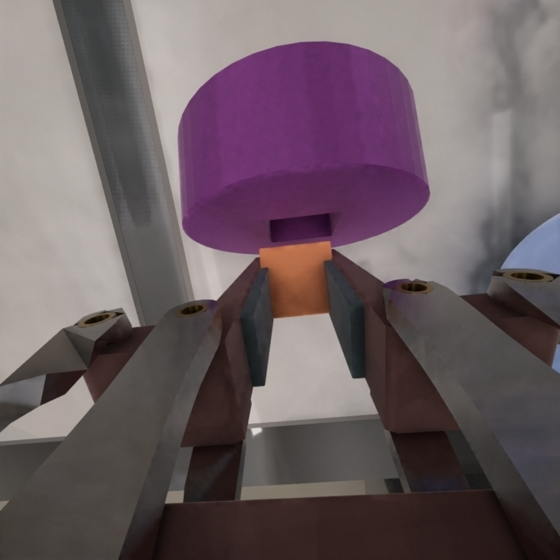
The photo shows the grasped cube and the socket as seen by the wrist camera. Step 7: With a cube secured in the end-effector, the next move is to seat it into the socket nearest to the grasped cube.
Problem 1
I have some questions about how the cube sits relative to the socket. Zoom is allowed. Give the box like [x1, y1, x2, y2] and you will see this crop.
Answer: [200, 130, 380, 310]
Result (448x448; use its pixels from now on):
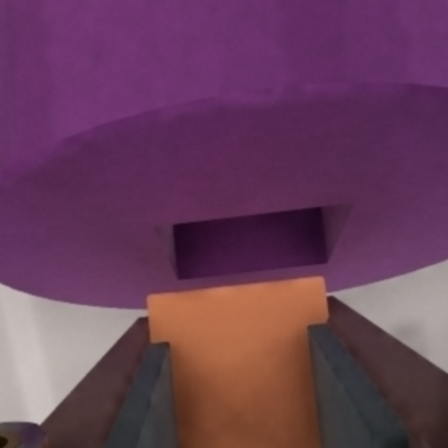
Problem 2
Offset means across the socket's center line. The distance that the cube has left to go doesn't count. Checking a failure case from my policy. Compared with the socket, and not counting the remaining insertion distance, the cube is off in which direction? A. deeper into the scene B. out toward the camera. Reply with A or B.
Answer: A
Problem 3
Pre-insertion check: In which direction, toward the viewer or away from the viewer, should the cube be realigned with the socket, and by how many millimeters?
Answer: Toward the viewer, 4 mm
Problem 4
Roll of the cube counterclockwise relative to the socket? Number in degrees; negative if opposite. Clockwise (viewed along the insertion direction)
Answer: -1.7
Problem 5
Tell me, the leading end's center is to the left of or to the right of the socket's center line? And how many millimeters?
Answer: Left, 4 mm
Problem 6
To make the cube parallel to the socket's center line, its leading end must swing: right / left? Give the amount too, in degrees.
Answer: Right, 0.3°
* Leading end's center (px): [234, 304]
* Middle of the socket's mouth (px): [252, 247]
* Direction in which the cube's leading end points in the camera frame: [-0.10, -0.99, 0.10]
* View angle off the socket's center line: 72.8°
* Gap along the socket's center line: 9 mm
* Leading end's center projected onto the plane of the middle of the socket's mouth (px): [229, 257]
